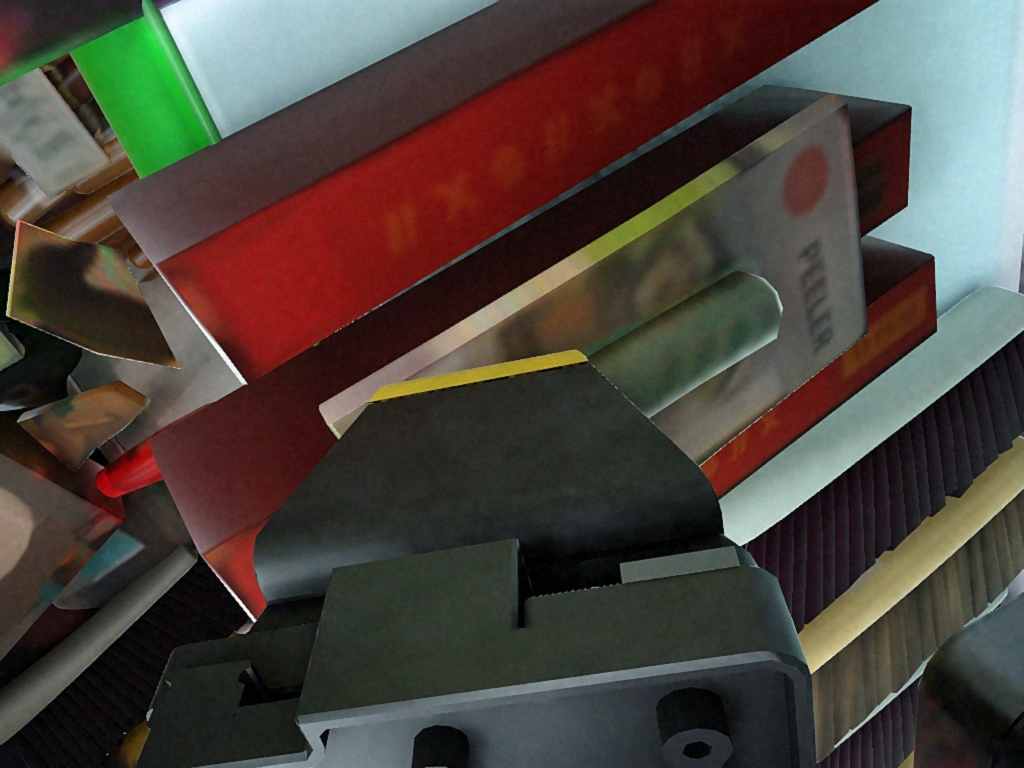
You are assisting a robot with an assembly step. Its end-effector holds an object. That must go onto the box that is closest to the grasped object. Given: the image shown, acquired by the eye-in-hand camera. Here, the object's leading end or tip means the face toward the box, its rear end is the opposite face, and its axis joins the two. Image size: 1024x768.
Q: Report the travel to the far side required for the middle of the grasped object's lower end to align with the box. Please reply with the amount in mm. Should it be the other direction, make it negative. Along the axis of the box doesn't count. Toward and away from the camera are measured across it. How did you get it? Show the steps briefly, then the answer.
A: Leading end at (640, 354), box at (625, 346)
Gap along the axis ≈ 7.7 mm
Pushed straight on, it lands at (619, 342)
Its miss has a component of 6.9 px to the near side
Scale that way ≈ 2.95 px/mm
Offset = 6.9 / 2.95 = 2.3 mm
Answer: 2.3
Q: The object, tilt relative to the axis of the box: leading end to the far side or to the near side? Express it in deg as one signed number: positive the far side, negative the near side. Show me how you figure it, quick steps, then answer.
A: If it were straight, the object would be seen about 47° from end-on
It's seen about 46° from end-on
Its rear end leans 47 - 46 = 1° to the near side, so its leading end points to the far side
Answer: 1
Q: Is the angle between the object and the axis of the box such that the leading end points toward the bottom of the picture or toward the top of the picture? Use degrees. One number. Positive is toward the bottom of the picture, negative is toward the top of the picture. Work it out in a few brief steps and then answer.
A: Leading end at (640, 354)
10 mm back along its center line: (669, 369)
If it were straight, that would be at (669, 369)
The difference has a component of 0.0 px toward the bottom of the picture
At about 4.53 px/mm, that's 0.0 / 4.53 = 0.0 mm
Its rear end leans asin(0.0 / 10) = 0° that way
Answer: 0
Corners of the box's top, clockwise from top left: (202, 555), (911, 103), (912, 203), (270, 647)
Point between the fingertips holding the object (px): (529, 444)
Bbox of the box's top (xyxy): [202, 103, 912, 647]
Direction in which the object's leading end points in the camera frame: [-0.52, -0.38, 0.77]
